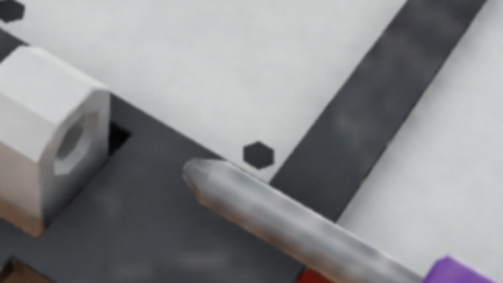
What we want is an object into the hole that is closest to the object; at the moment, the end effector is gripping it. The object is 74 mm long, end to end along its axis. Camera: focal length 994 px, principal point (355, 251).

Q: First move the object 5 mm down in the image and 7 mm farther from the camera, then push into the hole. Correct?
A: No. Tilt the object's tail end 3° farther from the camera, pivoting on its leading end. Then make that move, and guide it straight in.
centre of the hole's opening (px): (76, 142)
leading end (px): (187, 166)
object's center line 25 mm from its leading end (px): (351, 262)
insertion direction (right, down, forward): [-0.86, -0.51, 0.06]
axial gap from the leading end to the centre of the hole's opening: 17 mm
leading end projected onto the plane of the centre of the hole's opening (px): (79, 102)
